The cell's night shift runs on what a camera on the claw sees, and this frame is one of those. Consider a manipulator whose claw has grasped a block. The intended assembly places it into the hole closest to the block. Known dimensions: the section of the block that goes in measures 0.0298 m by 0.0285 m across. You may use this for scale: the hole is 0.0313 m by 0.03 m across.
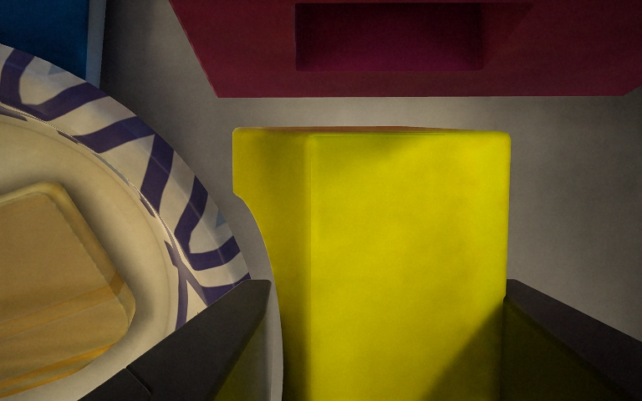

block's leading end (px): (363, 128)
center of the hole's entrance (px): (399, 41)
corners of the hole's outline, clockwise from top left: (290, 3), (537, 2), (481, 70), (294, 71)
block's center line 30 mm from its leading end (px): (360, 337)
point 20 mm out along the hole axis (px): (402, 176)
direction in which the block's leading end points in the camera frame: [0.01, -0.99, -0.13]
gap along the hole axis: 13.9 mm
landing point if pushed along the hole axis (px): (361, 31)
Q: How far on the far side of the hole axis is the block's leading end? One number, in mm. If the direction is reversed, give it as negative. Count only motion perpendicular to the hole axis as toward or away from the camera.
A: -4.9
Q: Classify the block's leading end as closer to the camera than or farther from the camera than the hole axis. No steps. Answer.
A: closer
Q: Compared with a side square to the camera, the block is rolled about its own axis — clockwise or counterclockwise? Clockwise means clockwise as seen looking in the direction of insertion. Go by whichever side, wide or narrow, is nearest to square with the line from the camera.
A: clockwise
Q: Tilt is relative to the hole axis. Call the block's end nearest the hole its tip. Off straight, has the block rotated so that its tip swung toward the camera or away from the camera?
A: Toward the camera
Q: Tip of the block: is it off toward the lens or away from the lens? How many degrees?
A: Toward the lens, 14°
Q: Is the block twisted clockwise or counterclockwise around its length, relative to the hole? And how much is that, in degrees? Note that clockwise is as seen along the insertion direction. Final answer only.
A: clockwise, 24°
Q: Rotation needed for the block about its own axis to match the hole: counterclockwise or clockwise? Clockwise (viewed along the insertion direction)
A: counterclockwise
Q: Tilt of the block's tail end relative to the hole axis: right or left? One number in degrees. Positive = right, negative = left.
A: -2
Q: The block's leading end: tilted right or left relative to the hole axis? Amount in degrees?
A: right, 2°
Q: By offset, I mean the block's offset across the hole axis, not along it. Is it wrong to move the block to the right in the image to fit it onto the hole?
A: No
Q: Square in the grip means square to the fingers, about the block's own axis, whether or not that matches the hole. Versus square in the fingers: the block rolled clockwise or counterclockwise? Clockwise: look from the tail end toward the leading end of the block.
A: clockwise
